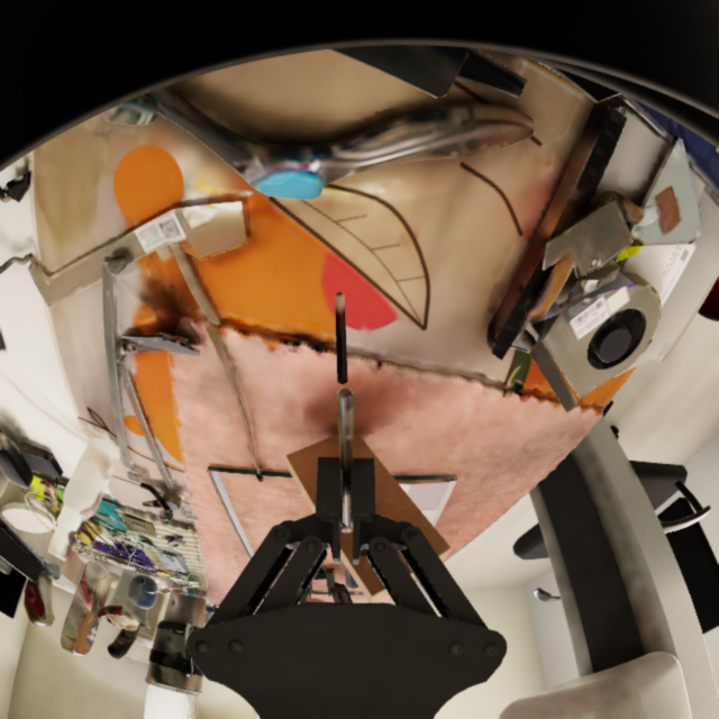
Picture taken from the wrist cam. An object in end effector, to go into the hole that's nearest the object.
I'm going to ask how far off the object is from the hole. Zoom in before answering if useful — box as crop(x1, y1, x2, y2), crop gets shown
crop(270, 460, 390, 580)
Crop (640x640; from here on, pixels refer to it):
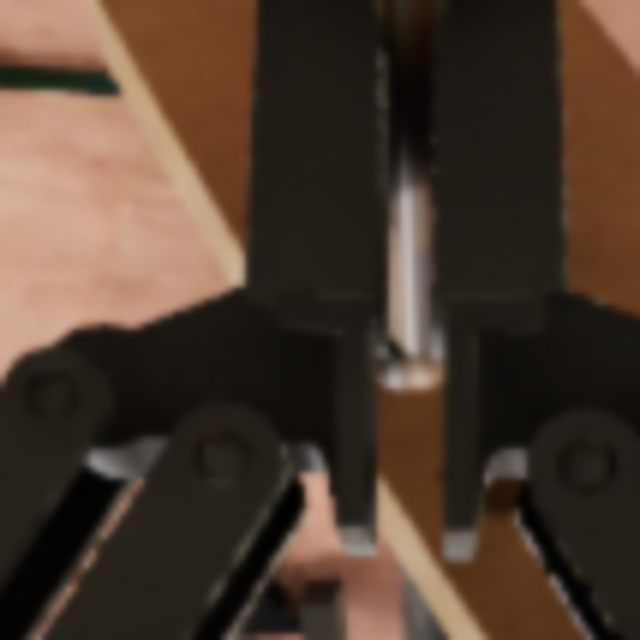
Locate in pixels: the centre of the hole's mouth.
(501, 451)
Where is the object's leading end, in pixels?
(411, 348)
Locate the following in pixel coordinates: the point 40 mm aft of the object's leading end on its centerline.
(401, 60)
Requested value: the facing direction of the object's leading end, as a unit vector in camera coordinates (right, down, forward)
[-0.01, 0.81, 0.59]
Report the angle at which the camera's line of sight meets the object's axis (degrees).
28°
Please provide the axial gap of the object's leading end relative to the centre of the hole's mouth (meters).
0.0289 m
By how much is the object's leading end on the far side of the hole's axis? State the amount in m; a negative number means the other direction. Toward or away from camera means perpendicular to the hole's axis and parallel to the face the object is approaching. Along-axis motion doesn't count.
-0.0030
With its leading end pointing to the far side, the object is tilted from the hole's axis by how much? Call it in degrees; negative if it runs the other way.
-2
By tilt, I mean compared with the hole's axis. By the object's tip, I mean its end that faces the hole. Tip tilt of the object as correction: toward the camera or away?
As correction, the tip should be tilted 2° away from the camera.
